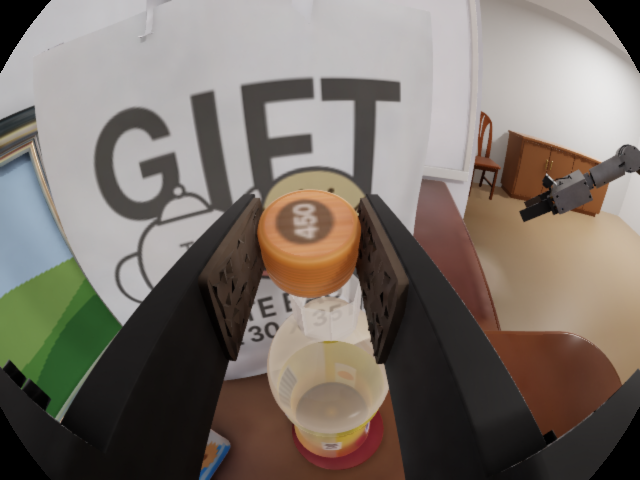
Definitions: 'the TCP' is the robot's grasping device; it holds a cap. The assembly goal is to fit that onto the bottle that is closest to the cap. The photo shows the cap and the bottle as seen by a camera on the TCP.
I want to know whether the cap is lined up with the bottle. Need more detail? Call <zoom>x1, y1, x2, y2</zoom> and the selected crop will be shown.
<zoom>210, 170, 410, 370</zoom>
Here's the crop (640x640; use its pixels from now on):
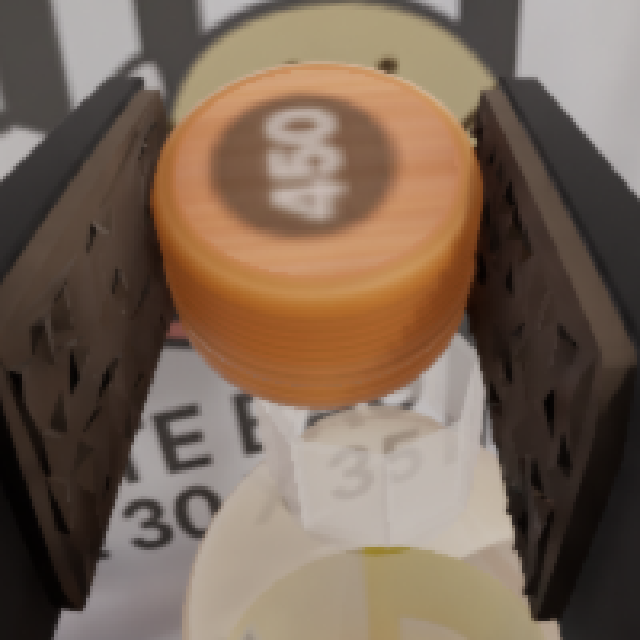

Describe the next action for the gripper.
Tilt the cap's rear end 18° away from the viewer, pivoting on its bottom. Shift the cap 4.7 mm to the right and 5.0 mm toward the viewer. Then push it straight on.

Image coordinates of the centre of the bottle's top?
(370, 375)

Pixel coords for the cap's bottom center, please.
(321, 279)

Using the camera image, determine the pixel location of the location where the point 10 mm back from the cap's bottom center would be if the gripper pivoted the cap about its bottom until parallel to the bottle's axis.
(314, 200)

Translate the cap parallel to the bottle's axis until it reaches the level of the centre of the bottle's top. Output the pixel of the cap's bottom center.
(327, 348)
